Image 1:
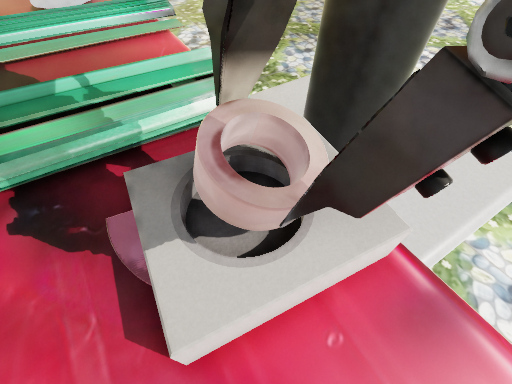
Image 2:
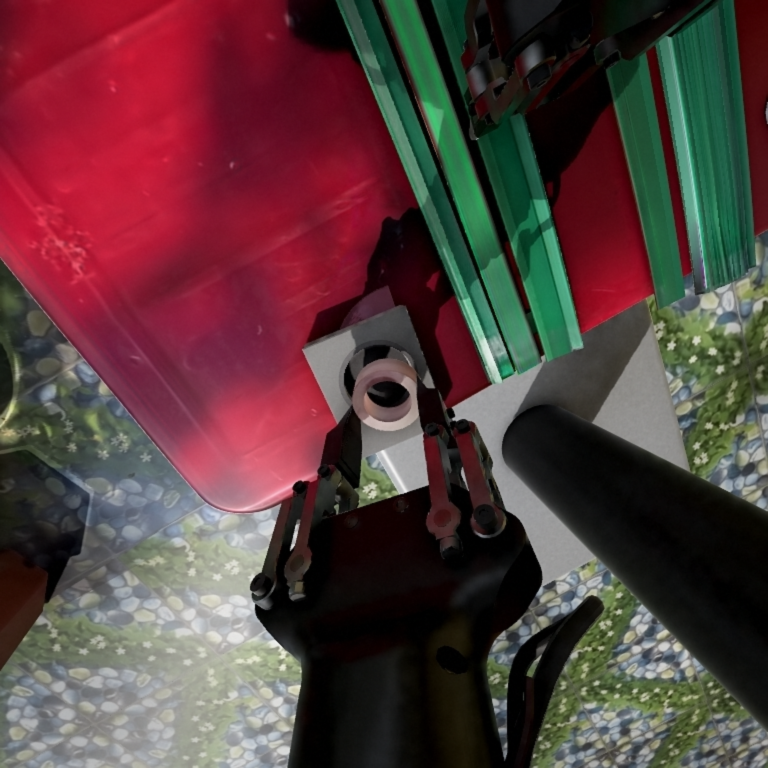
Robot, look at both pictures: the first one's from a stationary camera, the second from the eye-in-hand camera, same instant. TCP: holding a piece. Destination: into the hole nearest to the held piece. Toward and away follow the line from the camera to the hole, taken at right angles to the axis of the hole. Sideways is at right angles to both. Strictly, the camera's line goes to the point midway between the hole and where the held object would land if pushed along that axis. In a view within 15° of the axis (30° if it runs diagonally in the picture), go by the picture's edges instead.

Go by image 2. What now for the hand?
Swing the piece's rear end 14 deg to the right and 9 deg toward the viewer, pivoting on its leading end. Shift the piece 3 mm to the left and 6 mm toward the viewer. Then push it straight in.
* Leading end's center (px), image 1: (253,175)
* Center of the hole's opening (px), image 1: (243,198)
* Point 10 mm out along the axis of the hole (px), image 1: (242,181)
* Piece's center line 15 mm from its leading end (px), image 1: (265,150)
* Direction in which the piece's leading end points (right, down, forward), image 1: [-0.26, 0.48, 0.84]
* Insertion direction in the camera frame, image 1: [-0.02, 0.61, 0.79]
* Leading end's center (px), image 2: (388,388)
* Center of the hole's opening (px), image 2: (379,380)
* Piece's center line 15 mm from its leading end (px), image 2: (387,400)
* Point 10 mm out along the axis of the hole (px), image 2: (381,383)
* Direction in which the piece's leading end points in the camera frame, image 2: [0.03, -0.48, 0.88]
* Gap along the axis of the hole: 7 mm
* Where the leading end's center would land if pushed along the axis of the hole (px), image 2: (386,385)
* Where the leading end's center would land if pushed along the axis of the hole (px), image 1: (253,187)
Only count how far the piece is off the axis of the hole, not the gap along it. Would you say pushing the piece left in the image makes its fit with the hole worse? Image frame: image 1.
No
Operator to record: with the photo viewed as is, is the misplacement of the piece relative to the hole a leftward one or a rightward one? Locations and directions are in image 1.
Rightward
